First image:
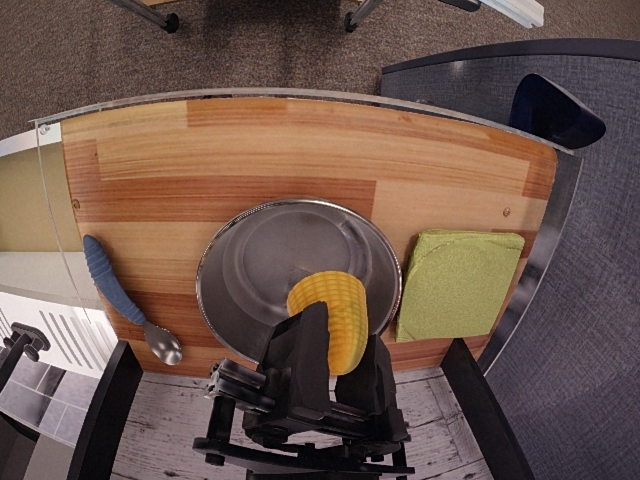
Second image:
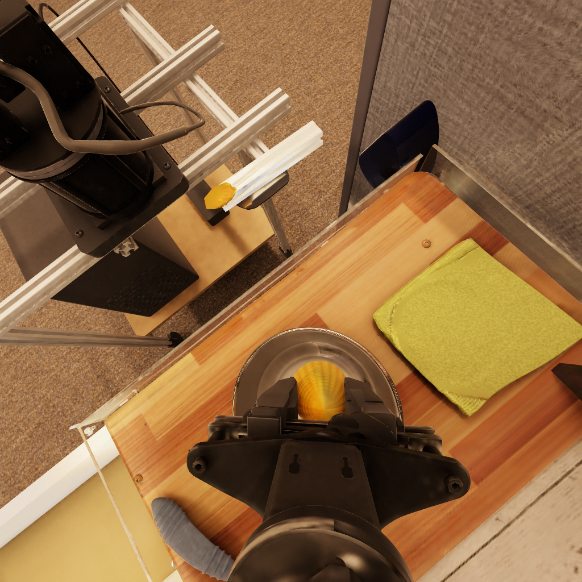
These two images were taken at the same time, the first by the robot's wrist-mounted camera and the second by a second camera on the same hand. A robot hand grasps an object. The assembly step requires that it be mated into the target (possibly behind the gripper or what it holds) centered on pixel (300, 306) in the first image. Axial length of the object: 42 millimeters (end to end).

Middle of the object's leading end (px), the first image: [326, 302]
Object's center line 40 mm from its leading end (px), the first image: [341, 368]
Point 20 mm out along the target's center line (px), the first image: [302, 332]
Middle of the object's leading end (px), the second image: [319, 392]
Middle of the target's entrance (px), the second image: [313, 412]
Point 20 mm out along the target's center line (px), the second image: [311, 420]
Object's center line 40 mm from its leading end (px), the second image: [323, 408]
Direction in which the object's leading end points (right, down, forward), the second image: [0.06, 0.16, 0.99]
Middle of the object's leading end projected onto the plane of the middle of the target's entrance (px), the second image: [320, 390]
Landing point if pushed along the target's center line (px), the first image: [325, 293]
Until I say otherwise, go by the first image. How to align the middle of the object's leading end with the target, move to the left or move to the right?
Left
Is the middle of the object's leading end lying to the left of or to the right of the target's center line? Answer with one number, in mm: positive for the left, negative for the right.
-14
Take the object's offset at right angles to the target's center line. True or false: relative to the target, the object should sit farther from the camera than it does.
True
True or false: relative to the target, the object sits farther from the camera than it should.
False
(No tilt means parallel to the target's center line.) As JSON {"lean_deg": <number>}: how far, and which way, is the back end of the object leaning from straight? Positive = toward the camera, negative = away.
{"lean_deg": -6}
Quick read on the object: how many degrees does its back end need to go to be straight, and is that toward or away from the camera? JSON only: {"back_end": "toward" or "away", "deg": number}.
{"back_end": "toward", "deg": 6}
